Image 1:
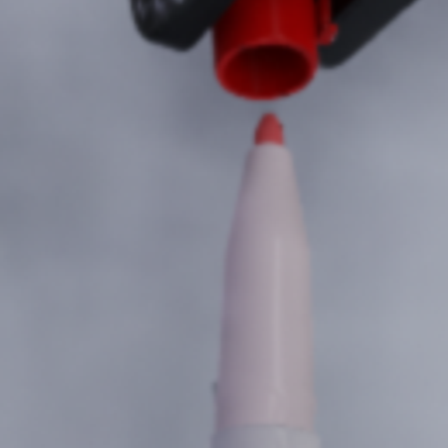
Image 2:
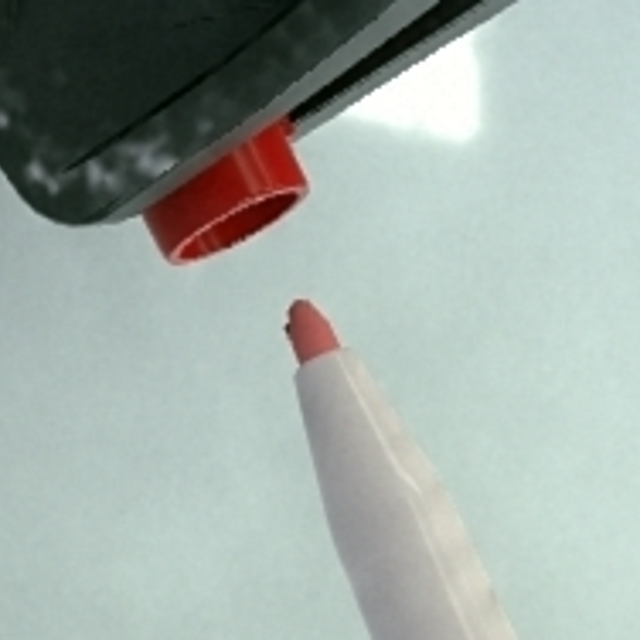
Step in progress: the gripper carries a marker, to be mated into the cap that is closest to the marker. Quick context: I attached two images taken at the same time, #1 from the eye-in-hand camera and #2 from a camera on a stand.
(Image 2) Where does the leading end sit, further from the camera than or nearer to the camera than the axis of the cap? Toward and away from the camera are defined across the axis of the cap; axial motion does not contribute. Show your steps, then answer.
Image 2: leading end at [296, 301], cap at [238, 226]
Image 1: leading end at [269, 115], cap at [266, 71]
Let g be the gap along the axis, d the offset away from image 2's camera, and s the offset to the right in image 2
s ≈ 1.1 mm
In image 2 it looks 5.9 mm out along the axis: 0.98 g + 0.2 d = 5.9
In image 1 it looks 0.0 mm across the axis (right is positive): 0.48 d + 0.87 s = 0.0
Solving: g = 6.4 mm, d = -2.0 mm
Answer: Nearer

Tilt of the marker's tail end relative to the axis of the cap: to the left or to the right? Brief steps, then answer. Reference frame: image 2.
Leading end at [296, 301]
20 mm back along its center line: [419, 586]
If it were straight, that would be at [438, 579]
The difference has a component of 20.3 px to the left
At about 15.7 px/mm, that's 20.3 / 15.7 = 1.3 mm
Its tail end leans asin(1.3 / 20) = 4° that way, so its leading end points to the right
Answer: Left

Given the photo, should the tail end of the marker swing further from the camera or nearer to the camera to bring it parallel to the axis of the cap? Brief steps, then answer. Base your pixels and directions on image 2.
If it were straight, the marker would be seen about 80° from end-on
It's seen about 77° from end-on
Its tail end leans 80 - 77 = 3° nearer to the camera, so its leading end points further from the camera
Answer: Further

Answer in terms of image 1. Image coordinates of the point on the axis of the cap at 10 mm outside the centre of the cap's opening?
[273, 160]

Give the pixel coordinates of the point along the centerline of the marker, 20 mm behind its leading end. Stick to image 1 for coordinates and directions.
[267, 306]

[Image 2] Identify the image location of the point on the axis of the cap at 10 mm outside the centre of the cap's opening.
[308, 363]

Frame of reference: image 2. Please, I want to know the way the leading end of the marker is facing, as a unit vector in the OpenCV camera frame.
[-0.39, -0.92, 0.06]

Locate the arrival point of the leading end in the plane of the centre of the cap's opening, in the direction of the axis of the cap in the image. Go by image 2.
[250, 212]

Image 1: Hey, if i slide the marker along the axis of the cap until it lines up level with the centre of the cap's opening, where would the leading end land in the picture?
[265, 57]

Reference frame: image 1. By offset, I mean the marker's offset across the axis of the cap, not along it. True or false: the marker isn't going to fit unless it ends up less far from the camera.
False

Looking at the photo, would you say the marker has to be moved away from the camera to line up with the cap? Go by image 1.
Yes
